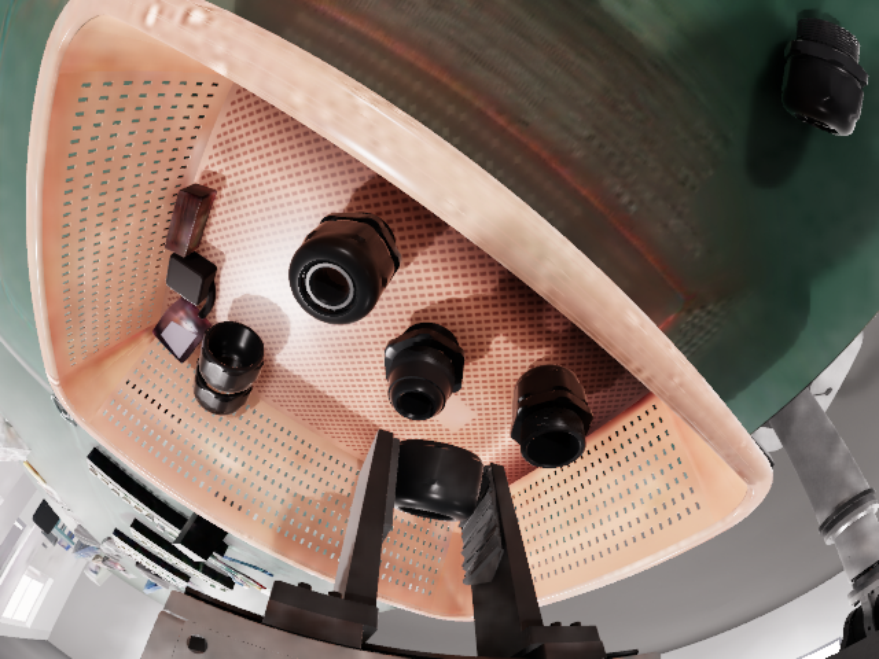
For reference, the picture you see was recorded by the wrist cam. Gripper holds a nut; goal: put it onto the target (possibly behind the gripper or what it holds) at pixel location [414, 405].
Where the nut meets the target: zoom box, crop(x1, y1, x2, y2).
crop(330, 380, 520, 570)
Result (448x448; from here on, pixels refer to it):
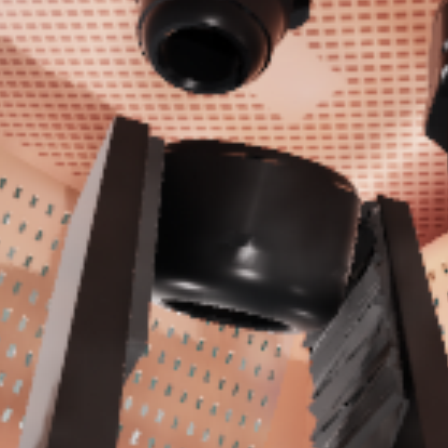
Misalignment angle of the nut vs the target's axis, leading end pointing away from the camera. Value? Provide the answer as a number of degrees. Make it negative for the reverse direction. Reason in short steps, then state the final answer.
If it were straight, the nut would be seen about 53° from end-on
It's seen about 74° from end-on
Its rear end leans 74 - 53 = 21° further from the camera, so its leading end points nearer to the camera
Final answer: -21
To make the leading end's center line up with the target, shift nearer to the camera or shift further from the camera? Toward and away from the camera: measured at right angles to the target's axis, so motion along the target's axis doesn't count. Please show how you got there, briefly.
Leading end at (256, 176), target at (199, 59)
Gap along the axis ≈ 20.3 mm
Pushed straight on, it lands at (269, 96)
Its miss has a component of 21.6 px further from the camera
Scale that way ≈ 3.51 px/mm
Offset = 21.6 / 3.51 = 6.2 mm
Final answer: nearer
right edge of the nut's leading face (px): (358, 197)
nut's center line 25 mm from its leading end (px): (227, 309)
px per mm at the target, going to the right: 5.2
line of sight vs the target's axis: 46°
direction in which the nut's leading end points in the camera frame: [0.20, -0.81, 0.56]
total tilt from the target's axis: 22°
